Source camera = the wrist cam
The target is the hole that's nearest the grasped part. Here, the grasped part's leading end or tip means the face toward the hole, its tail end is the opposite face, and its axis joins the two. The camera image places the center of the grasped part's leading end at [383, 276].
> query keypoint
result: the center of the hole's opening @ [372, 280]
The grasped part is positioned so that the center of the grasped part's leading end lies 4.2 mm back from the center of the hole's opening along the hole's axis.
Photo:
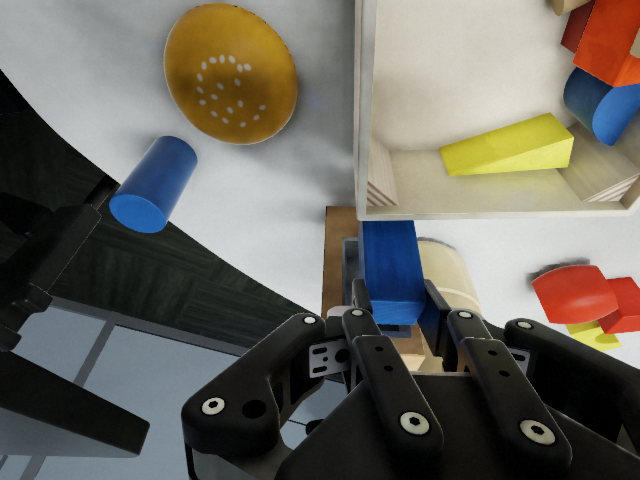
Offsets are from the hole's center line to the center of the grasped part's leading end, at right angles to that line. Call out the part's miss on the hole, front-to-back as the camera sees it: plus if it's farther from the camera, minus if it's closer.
+2.4 mm

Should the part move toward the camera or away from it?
toward

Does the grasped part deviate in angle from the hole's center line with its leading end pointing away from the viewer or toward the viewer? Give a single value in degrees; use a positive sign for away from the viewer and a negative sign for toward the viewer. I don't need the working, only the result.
7

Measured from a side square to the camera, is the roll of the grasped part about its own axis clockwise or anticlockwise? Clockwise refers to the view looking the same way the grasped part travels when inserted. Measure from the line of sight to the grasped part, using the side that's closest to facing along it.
Anticlockwise

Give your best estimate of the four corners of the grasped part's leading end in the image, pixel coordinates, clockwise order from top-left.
[357, 235], [402, 236], [415, 325], [361, 324]

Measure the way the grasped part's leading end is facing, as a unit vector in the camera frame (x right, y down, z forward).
[0.02, 0.58, 0.81]

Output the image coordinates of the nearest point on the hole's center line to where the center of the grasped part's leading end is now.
[373, 276]

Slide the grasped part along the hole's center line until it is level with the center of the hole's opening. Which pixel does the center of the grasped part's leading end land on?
[382, 280]

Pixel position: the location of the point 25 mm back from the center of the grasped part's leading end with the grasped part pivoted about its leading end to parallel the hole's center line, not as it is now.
[391, 248]
